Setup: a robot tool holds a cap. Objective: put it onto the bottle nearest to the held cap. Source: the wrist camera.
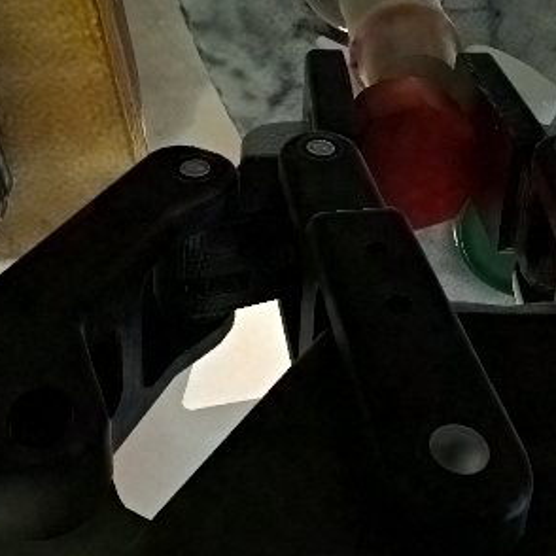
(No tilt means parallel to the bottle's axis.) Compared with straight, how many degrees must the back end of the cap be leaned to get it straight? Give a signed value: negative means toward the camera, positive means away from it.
+5°
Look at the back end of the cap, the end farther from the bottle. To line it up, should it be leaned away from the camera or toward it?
Away
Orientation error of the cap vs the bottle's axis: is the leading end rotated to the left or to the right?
left
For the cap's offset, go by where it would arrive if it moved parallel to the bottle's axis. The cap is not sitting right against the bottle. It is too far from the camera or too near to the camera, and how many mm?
Too near to the camera, by 2.3 mm.
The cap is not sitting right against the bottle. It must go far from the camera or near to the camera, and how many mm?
Far from the camera, by 2.3 mm.
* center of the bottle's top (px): (418, 93)
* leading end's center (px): (400, 136)
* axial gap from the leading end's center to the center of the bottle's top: 18.4 mm
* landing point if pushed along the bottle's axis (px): (389, 91)
